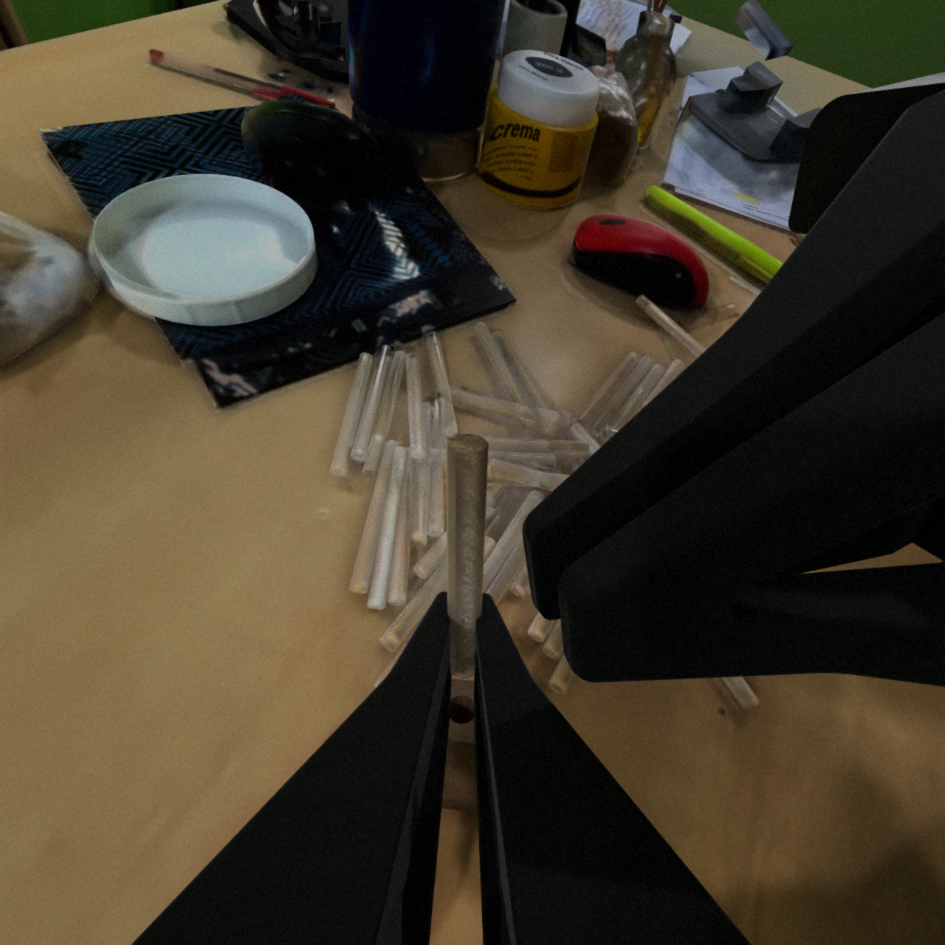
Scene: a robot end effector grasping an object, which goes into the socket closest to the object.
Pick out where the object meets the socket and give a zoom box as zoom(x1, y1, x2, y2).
zoom(300, 550, 590, 840)
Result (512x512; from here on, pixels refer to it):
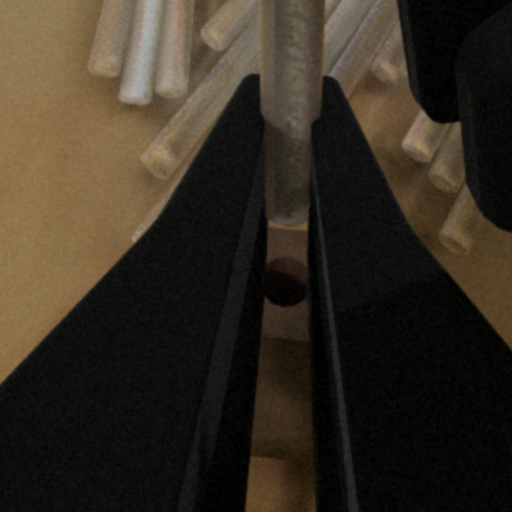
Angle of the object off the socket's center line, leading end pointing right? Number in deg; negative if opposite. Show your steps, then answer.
Leading end at (289, 205)
30 mm back along its center line: (292, 11)
If it were straight, that would be at (295, 24)
The difference has a component of 3.8 px left
At about 9.68 px/mm, that's 3.8 / 9.68 = 0.4 mm
Its tail end leans asin(0.4 / 30) = 1° that way, so its leading end points right
So: +1
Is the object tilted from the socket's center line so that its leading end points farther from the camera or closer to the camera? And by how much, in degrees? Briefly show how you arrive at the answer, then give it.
Leading end at (289, 205)
30 mm back along its center line: (292, 11)
If it were straight, that would be at (295, 24)
The difference has a component of 12.8 px farther from the camera
At about 6.77 px/mm, that's 12.8 / 6.77 = 1.9 mm
Its tail end leans asin(1.9 / 30) = 4° that way, so its leading end points closer to the camera
So: closer, 4 degrees
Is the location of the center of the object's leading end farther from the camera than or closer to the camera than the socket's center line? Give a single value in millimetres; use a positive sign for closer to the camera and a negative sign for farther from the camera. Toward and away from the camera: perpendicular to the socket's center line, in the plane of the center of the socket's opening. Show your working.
Leading end at (289, 205), socket at (285, 281)
Gap along the axis ≈ 26.4 mm
Pushed straight in, it lands at (285, 322)
Its miss has a component of 41.2 px closer to the camera
Scale that way ≈ 6.92 px/mm
Offset = 41.2 / 6.92 = 6.0 mm
So: +6.0
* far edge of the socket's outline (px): (286, 256)
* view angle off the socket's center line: 31 degrees
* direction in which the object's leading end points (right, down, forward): [-0.02, 0.87, 0.49]
